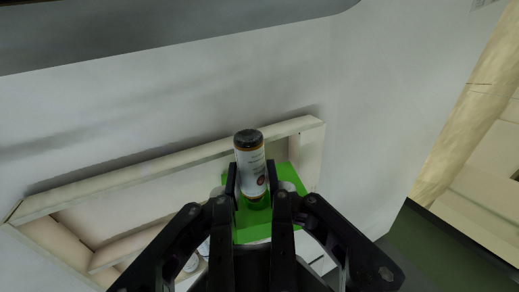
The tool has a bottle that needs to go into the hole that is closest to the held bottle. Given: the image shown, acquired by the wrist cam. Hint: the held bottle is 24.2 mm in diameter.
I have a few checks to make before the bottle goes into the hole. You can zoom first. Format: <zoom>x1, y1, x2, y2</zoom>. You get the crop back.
<zoom>200, 120, 310, 230</zoom>
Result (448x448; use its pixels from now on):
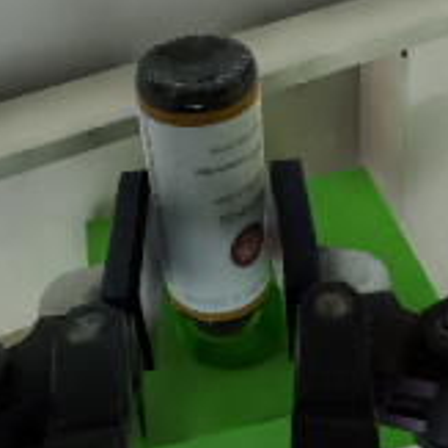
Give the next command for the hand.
Shift the bottle 0.0028 m right. Then guide it straight in.
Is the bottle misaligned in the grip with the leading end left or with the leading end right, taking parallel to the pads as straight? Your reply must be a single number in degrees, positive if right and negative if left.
-1
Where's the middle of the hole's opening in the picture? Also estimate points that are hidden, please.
[235, 319]
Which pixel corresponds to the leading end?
[222, 311]
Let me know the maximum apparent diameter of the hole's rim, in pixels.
118
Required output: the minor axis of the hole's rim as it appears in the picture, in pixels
94
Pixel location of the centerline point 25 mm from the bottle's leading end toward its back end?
[214, 235]
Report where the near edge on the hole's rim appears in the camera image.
[242, 369]
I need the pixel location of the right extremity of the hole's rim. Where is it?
[293, 310]
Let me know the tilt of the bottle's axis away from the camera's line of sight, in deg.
41
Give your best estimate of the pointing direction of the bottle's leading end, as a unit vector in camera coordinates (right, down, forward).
[0.06, 0.83, 0.55]
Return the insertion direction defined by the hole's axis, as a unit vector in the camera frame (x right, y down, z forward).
[0.08, 0.83, 0.56]
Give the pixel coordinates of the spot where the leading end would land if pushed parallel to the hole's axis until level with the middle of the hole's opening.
[224, 322]
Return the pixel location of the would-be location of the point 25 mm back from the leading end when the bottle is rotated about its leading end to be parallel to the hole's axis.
[211, 235]
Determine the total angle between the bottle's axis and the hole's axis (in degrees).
1
